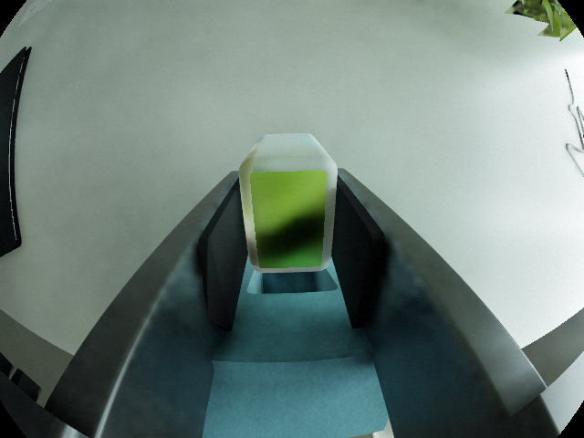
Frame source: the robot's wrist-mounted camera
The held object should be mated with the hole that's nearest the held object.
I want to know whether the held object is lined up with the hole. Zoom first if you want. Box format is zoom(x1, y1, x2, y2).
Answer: zoom(140, 60, 400, 320)
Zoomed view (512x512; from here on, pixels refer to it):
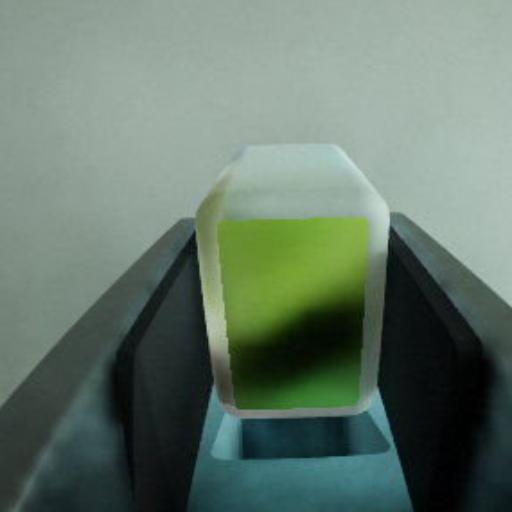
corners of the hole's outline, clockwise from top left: x=236, y=382, x=346, y=379, x=395, y=452, x=207, y=459
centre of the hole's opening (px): x=295, y=410
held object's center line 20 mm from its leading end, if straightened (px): x=292, y=259
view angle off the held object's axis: 58°

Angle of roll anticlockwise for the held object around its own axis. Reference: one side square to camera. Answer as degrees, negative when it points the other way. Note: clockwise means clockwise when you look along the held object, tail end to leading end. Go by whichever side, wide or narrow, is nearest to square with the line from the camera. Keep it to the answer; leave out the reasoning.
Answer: 0
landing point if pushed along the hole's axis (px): x=295, y=412
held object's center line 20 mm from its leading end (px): x=292, y=265

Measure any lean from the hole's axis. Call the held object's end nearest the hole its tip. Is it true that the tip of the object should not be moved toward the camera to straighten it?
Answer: No
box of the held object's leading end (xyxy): [225, 289, 369, 423]
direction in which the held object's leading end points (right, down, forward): [0.02, 0.88, 0.47]
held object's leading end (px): x=294, y=342
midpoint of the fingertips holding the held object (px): x=293, y=285

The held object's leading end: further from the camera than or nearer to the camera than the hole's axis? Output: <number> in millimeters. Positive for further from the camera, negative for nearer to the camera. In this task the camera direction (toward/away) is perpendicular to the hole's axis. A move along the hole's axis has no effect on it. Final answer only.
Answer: -2

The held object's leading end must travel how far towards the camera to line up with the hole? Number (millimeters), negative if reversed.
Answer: -2
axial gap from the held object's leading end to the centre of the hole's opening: 18 mm
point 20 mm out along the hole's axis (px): x=293, y=331
